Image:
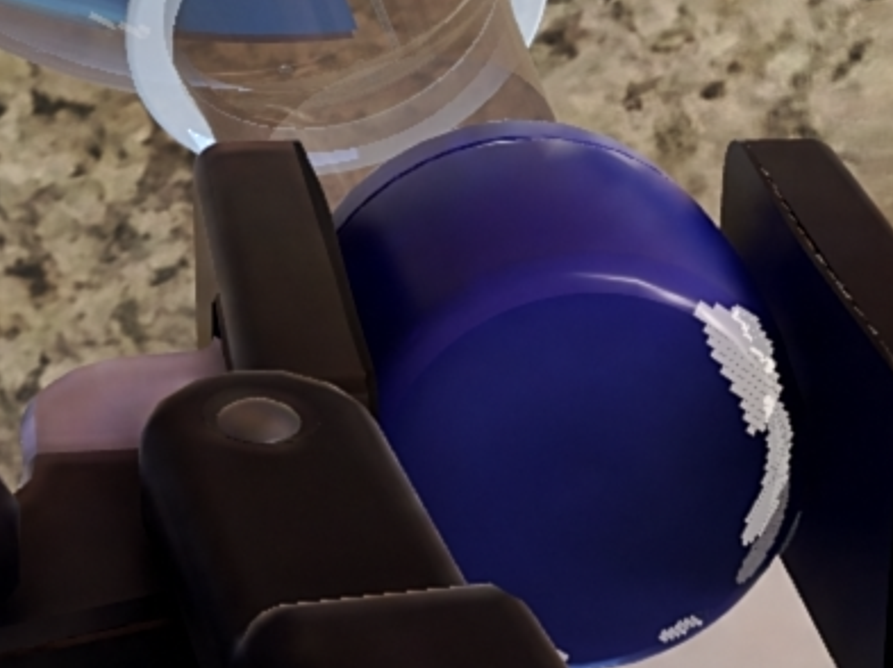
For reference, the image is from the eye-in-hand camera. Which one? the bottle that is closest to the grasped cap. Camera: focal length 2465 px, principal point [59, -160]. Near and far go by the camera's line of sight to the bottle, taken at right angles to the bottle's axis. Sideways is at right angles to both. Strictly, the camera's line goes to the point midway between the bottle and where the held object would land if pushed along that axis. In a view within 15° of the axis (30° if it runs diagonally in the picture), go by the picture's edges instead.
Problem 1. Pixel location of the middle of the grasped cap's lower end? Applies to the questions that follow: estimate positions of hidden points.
[505, 317]

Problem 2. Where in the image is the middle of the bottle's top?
[403, 180]

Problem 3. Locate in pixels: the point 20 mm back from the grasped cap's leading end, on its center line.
[574, 467]

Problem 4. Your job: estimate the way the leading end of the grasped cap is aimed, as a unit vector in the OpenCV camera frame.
[-0.03, -0.26, 0.96]

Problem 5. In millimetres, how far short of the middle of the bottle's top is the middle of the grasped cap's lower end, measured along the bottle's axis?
11.9 mm

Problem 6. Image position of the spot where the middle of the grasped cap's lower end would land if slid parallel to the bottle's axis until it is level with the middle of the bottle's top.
[453, 195]

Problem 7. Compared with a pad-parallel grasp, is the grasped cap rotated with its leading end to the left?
yes

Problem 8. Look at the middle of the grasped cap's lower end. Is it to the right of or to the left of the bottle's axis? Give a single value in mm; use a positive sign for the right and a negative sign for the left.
2.9

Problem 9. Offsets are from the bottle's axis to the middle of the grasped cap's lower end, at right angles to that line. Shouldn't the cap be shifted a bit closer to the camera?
Yes

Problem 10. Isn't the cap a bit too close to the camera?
No

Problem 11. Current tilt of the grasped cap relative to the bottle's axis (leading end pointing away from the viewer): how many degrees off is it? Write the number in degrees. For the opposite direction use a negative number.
22

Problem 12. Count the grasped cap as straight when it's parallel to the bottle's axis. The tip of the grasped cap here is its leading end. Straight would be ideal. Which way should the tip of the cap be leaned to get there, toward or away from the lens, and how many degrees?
Toward the lens, 22°
